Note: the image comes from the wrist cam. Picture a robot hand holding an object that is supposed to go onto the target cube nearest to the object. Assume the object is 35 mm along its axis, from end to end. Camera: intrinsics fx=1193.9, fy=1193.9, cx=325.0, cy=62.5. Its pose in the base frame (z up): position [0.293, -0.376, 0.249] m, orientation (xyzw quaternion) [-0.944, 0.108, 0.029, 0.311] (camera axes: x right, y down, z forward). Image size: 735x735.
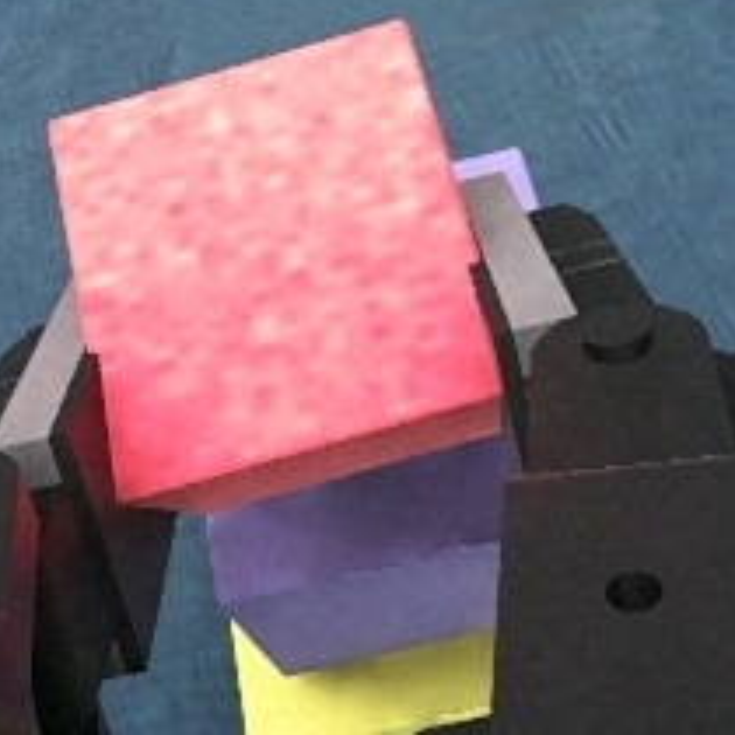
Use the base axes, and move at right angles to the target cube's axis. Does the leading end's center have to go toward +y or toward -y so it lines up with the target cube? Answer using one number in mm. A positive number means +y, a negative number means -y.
+0.8
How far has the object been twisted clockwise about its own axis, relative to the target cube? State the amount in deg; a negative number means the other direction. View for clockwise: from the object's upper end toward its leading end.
-2
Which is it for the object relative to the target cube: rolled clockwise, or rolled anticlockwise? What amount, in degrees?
2 degrees anticlockwise
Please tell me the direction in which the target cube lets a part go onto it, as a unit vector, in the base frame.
[0.00, 0.00, -1.00]
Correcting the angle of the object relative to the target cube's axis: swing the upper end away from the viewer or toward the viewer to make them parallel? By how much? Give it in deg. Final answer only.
13 degrees away
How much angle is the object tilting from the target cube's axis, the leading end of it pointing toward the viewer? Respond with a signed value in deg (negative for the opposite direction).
-13
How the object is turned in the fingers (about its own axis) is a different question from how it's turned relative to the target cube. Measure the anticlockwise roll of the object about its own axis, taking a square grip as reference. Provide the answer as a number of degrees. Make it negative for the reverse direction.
+3
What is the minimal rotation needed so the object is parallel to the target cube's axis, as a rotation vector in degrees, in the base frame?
[-13, 3, 0]
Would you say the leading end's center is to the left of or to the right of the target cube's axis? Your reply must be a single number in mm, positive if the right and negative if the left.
-6.2
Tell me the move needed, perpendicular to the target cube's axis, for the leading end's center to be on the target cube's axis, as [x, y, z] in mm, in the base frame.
[6.1, 0.8, 0.0]
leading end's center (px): (320, 316)
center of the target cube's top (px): (383, 352)
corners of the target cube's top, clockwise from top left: (166, 225), (520, 143), (646, 507), (214, 608)
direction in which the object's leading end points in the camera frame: [0.13, 0.37, 0.92]
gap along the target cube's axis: 16.4 mm
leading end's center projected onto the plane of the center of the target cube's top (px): (337, 369)
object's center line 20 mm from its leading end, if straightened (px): (295, 235)
